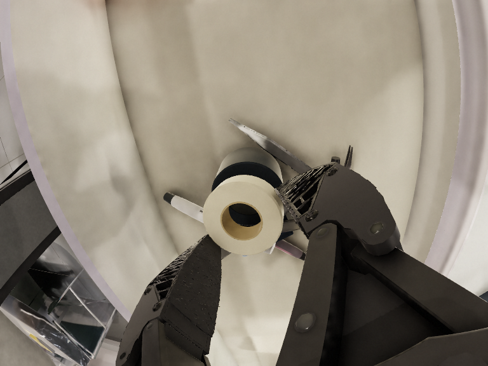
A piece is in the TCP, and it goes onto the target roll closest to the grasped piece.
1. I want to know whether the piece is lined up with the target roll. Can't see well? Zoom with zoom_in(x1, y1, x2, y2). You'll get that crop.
zoom_in(190, 100, 360, 270)
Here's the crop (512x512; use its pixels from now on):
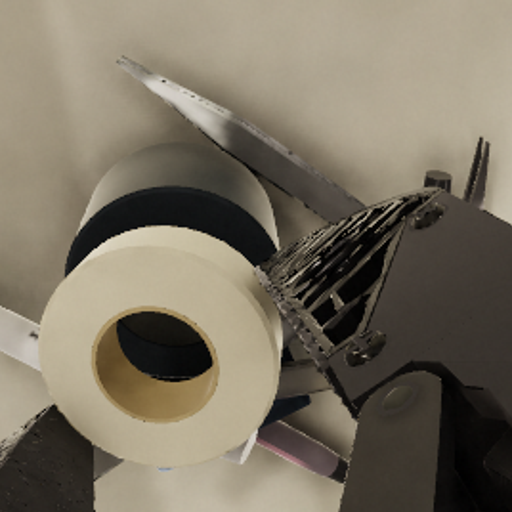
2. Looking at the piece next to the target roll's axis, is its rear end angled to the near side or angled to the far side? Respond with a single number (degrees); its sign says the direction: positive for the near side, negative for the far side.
+9.1
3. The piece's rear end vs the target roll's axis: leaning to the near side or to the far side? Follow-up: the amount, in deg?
9.1° to the near side
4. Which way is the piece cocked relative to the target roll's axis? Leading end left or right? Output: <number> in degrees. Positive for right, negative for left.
+7.9
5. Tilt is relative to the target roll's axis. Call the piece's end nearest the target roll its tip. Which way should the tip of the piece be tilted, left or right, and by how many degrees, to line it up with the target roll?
Left, 7.9 degrees
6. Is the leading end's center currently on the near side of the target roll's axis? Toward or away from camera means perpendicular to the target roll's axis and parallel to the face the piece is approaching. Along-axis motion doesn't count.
yes
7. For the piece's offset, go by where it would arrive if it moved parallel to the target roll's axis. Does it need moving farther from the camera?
Yes.
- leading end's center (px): (169, 333)
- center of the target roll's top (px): (173, 292)
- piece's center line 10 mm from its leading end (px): (160, 353)
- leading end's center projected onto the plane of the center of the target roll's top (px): (175, 279)
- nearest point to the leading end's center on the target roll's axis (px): (166, 347)
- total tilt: 12.0°
